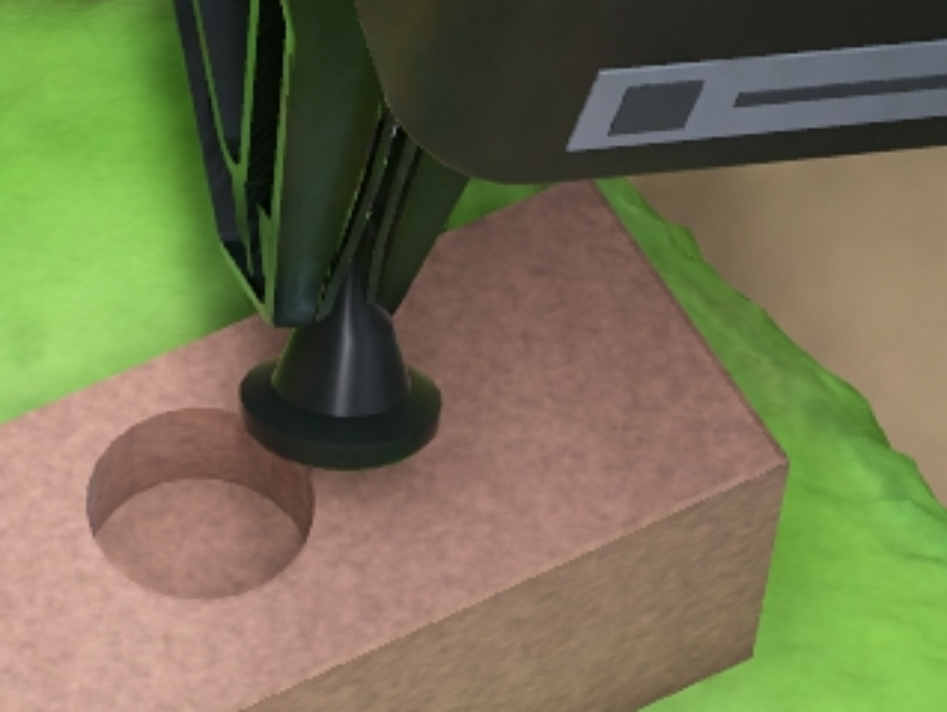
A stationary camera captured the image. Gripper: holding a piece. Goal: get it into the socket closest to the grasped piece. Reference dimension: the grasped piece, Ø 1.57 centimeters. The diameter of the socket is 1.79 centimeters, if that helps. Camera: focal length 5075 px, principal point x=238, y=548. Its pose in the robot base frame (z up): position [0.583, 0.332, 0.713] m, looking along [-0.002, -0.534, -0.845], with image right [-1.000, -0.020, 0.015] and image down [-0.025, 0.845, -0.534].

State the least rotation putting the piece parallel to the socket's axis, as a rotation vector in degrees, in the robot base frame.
[-28, 1, 0]
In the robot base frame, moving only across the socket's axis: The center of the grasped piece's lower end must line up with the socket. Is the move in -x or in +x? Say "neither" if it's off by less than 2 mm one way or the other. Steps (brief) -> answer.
Move right ≈ -10.6 mm, along [-1.00, 0.01, 0.00]
Move away from the camera ≈ -3.2 mm, along [-0.01, -1.00, 0.00]
x: -10.6 × -1.0 + -3.2 × -0.01 = 10.6 mm
Answer: +x
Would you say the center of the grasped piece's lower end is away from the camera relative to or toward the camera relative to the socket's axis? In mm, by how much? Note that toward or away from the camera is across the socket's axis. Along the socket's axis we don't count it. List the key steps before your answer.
Lower end at x=338, y=426, socket at x=200, y=502
Gap along the axis ≈ 6.7 mm
Pushed straight in, it lands at x=336, y=473
Its miss has a component of 34.0 px away from the camera
Scale that way ≈ 10.69 px/mm
Offset = 34.0 / 10.69 = 3.2 mm
Answer: away, 3.2 mm
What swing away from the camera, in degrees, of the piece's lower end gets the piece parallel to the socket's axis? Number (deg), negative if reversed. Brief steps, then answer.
If it were straight, the piece would be seen about 34° from end-on
It's seen about 62° from end-on
Its rear end leans 62 - 34 = 28° away from the camera, so its lower end points toward the camera
Answer: 28
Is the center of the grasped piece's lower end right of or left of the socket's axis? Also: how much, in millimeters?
right, 10.6 mm
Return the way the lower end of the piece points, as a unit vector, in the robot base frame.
[0.02, 0.47, -0.88]
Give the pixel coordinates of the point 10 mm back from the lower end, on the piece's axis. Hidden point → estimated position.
x=346, y=311
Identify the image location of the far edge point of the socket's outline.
x=204, y=407
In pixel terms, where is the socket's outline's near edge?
x=196, y=600
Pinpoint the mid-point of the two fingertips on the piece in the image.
x=322, y=266
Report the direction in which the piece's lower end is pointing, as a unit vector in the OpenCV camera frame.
[-0.05, 0.87, 0.50]
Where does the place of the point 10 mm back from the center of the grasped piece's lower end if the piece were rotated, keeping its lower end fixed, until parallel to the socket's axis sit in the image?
x=342, y=353
